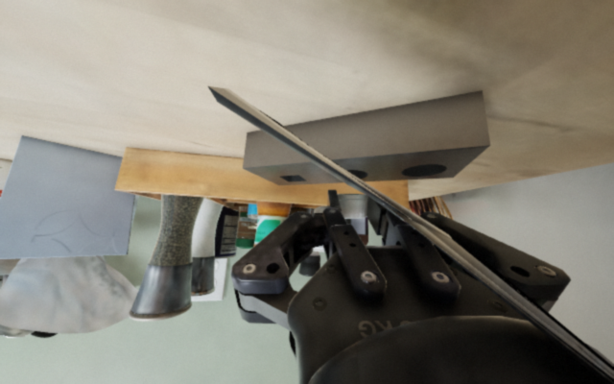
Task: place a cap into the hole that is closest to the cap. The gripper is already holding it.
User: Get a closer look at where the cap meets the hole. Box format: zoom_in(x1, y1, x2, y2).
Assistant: zoom_in(300, 140, 400, 240)
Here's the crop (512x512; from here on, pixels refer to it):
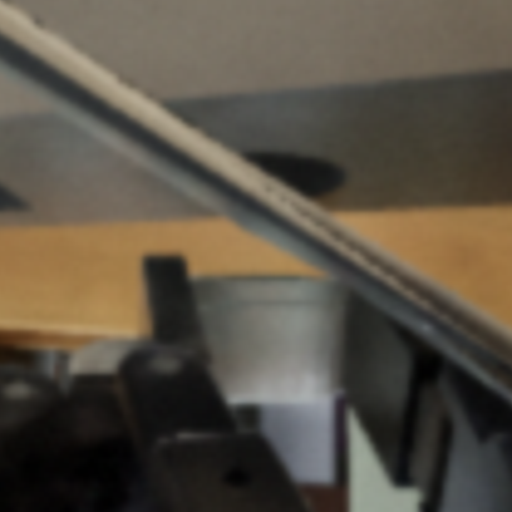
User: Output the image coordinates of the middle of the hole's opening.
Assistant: [255, 180]
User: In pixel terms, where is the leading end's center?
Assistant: [256, 277]
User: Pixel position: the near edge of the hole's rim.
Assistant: [256, 152]
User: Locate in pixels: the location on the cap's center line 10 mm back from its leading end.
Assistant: [255, 336]
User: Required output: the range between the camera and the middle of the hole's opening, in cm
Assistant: 18.0 cm
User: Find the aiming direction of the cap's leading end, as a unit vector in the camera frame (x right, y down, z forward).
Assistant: [0.01, -1.00, -0.03]
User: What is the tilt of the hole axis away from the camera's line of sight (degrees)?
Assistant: 73.2
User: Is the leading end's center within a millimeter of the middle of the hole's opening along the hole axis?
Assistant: no
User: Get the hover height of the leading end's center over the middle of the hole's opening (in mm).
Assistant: 18.6
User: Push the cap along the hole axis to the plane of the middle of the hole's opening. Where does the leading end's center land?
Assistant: [257, 172]
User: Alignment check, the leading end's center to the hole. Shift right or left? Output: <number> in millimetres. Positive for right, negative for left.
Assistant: -0.2
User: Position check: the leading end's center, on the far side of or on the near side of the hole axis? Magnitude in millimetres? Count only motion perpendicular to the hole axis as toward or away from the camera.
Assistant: Can't tell exactly from this view: somewhere between 7.0 mm to the near side and 6.0 mm to the far side. I'd look again from closer, or from another side.
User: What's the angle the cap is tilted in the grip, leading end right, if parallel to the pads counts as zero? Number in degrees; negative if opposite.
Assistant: 0.4
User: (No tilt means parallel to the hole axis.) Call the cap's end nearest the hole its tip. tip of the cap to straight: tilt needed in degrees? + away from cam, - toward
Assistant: +13.4°
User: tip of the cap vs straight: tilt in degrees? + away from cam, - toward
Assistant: -13.4°
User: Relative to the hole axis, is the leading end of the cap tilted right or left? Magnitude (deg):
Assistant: 0.3° right
